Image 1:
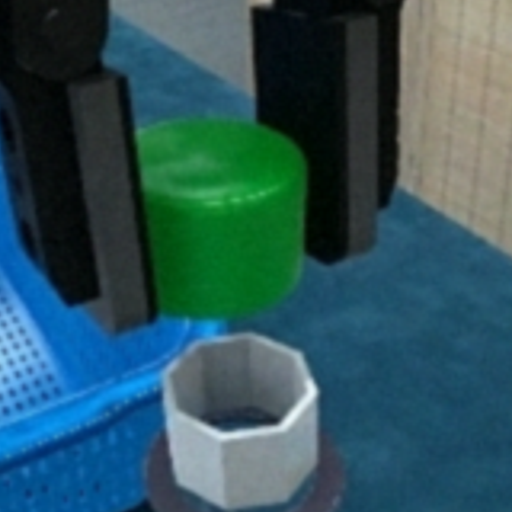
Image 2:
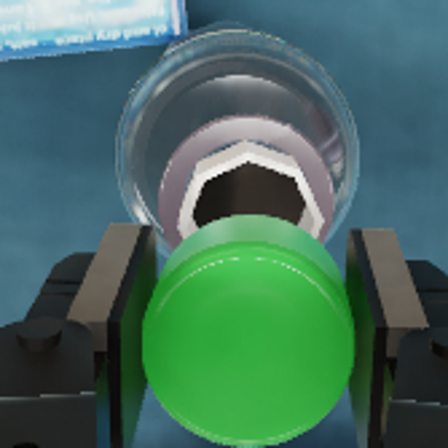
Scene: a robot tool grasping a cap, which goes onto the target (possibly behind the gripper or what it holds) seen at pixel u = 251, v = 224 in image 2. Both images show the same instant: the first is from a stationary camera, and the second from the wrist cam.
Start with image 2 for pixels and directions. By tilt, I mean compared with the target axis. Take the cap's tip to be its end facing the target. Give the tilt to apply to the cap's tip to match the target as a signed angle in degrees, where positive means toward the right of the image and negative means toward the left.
-4°
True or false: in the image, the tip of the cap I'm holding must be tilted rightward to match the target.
False
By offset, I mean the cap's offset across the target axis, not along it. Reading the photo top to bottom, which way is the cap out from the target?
Toward the bottom
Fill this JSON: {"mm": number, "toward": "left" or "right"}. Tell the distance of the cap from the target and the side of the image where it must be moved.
{"mm": 1, "toward": "right"}
